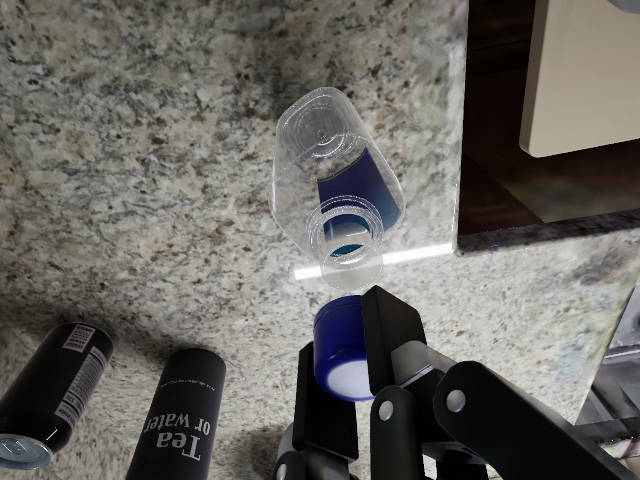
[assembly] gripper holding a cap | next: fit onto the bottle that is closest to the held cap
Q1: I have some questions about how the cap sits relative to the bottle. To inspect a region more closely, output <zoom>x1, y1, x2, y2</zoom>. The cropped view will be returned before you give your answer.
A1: <zoom>250, 220, 490, 460</zoom>
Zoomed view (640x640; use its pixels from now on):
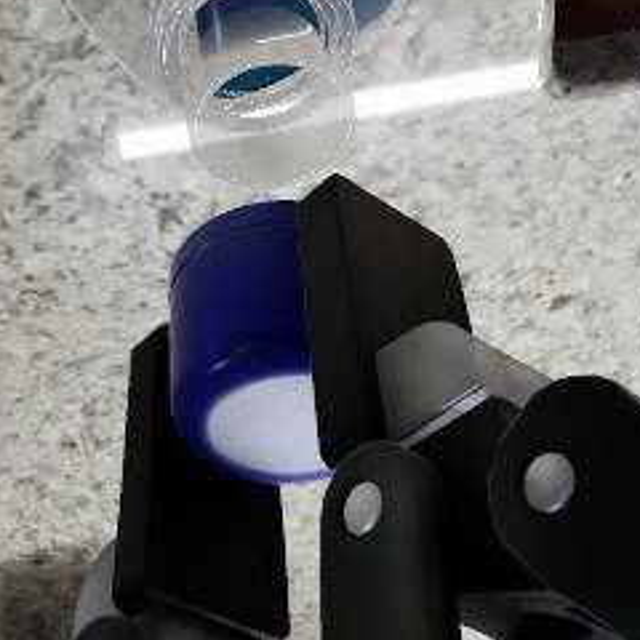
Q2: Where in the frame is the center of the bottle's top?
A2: (272, 124)
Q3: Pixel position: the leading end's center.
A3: (278, 277)
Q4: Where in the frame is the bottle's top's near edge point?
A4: (258, 55)
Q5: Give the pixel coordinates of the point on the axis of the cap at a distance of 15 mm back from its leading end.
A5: (288, 368)
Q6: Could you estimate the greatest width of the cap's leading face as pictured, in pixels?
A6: 219
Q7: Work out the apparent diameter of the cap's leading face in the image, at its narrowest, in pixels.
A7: 148
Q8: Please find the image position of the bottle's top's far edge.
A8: (284, 187)
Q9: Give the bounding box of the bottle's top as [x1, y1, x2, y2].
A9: [187, 54, 356, 188]
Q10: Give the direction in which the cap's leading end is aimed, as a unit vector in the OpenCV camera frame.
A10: [-0.01, -0.58, 0.82]
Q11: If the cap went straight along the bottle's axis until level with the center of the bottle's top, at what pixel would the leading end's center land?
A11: (261, 193)
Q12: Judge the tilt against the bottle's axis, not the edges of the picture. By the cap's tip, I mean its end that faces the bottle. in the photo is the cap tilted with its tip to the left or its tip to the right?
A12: right
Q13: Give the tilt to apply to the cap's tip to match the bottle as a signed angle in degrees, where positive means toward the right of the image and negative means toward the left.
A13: -4°
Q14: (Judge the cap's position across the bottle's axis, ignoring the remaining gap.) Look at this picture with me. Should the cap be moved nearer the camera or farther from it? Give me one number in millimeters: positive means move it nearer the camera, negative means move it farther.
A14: +13.0 mm
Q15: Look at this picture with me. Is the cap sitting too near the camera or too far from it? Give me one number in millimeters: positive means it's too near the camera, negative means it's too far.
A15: -13.0 mm
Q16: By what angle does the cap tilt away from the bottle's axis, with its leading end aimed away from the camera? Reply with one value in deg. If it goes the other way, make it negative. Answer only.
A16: -1
